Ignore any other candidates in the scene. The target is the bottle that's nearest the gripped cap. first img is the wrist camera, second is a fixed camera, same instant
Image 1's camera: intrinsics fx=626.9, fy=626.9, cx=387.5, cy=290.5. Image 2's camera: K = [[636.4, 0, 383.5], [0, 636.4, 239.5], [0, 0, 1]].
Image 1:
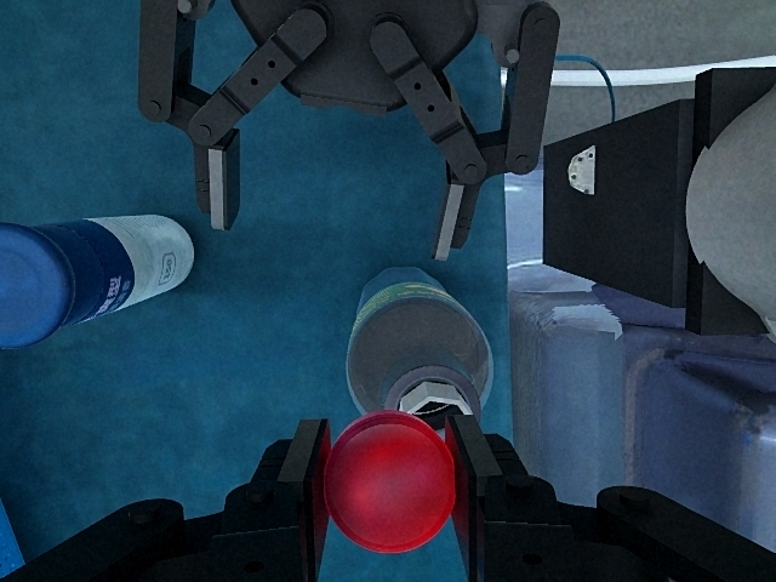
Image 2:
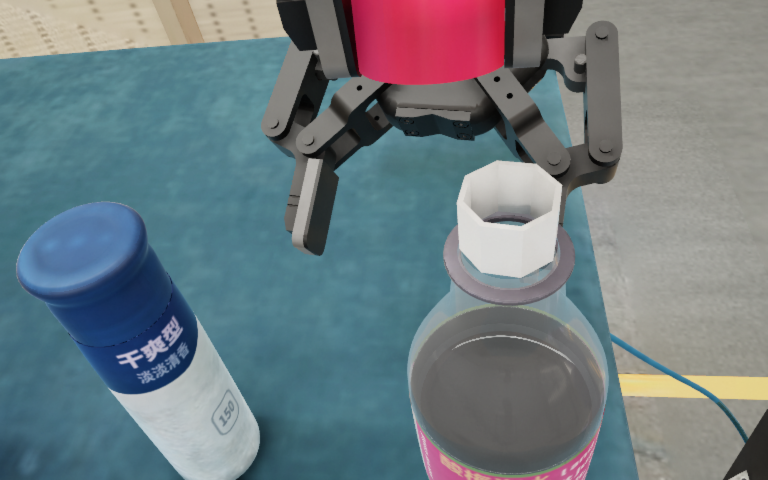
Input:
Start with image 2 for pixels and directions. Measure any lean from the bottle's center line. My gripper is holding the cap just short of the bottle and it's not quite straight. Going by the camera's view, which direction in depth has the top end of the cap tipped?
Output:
Away from the camera
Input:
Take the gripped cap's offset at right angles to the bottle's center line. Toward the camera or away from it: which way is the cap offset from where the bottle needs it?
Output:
Away
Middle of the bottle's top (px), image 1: (438,434)
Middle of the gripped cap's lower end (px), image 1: (388,470)
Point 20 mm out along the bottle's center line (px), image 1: (446,461)
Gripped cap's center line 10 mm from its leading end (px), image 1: (389,477)
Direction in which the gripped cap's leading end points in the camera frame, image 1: [-0.02, 0.13, 0.99]
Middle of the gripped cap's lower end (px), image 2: (432,61)
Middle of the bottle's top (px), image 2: (509,193)
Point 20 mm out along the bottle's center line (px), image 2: (511,123)
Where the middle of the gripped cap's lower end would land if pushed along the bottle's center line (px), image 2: (441,184)
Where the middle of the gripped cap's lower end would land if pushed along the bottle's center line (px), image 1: (385,424)
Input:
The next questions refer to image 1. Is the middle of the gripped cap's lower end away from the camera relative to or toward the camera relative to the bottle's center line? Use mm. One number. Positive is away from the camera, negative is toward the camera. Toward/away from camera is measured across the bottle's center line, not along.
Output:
-6.0
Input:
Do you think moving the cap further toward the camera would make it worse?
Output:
Yes
